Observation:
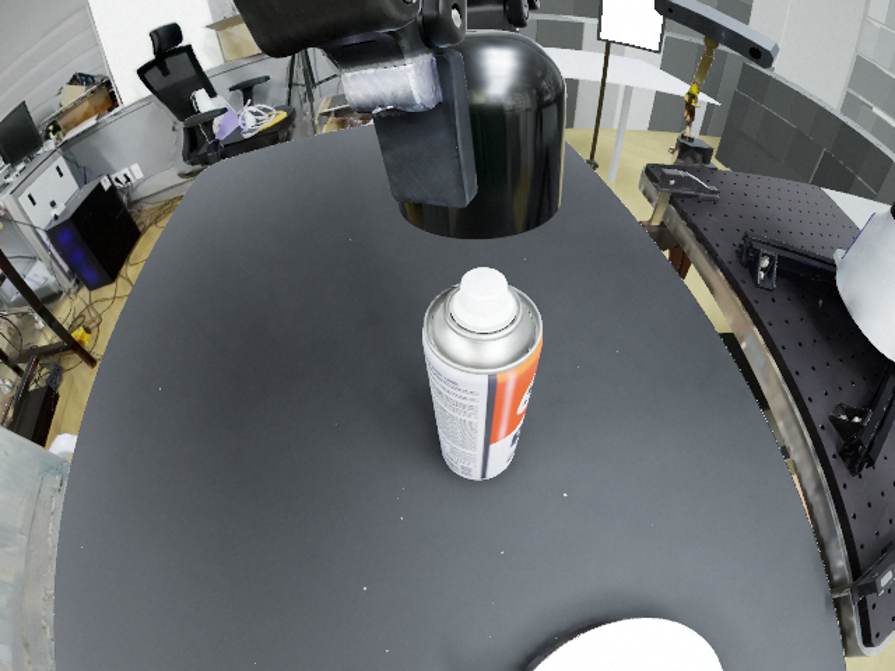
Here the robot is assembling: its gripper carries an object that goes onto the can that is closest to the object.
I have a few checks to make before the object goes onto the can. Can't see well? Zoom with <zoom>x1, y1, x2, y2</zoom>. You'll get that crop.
<zoom>180, 0, 590, 410</zoom>
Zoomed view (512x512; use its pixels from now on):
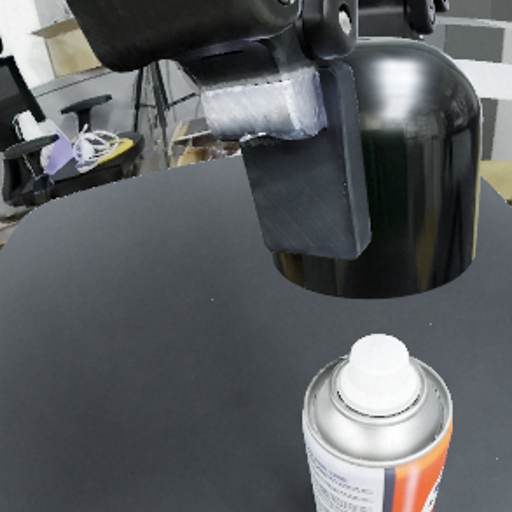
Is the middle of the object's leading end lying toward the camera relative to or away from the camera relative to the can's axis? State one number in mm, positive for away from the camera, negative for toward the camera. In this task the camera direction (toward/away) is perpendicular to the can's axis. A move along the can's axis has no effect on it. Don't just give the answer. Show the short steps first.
Lower end at (373, 242), can at (379, 352)
Gap along the axis ≈ 35.3 mm
Pushed straight on, it lands at (372, 340)
Its miss has a component of 11.6 px away from the camera
Scale that way ≈ 2.26 px/mm
Offset = 11.6 / 2.26 = 5.1 mm
Answer: 5.1
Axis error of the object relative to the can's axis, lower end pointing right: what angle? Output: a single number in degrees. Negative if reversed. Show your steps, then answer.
Lower end at (373, 242)
50 mm back along its center line: (362, 49)
If it were straight, that would be at (370, 51)
The difference has a component of 8.6 px left
At about 4.75 px/mm, that's 8.6 / 4.75 = 1.8 mm
Its rear end leans asin(1.8 / 50) = 2° that way, so its lower end points right
Answer: 2
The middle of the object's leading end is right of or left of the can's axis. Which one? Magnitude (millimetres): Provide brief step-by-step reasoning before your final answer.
Lower end at (373, 242), can at (379, 352)
Gap along the axis ≈ 35.3 mm
Pushed straight on, it lands at (372, 340)
Its miss has a component of 6.6 px left
Scale that way ≈ 3.29 px/mm
Offset = 6.6 / 3.29 = 2.0 mm
Answer: 2.0 mm left
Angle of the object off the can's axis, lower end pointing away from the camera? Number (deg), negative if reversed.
-3
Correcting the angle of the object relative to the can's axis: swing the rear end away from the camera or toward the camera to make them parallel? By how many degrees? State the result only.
3° toward
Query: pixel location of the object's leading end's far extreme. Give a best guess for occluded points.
(374, 201)
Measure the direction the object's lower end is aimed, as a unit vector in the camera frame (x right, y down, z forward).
[0.08, 0.65, 0.76]
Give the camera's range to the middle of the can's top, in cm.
14.7 cm
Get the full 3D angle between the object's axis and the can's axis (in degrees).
3
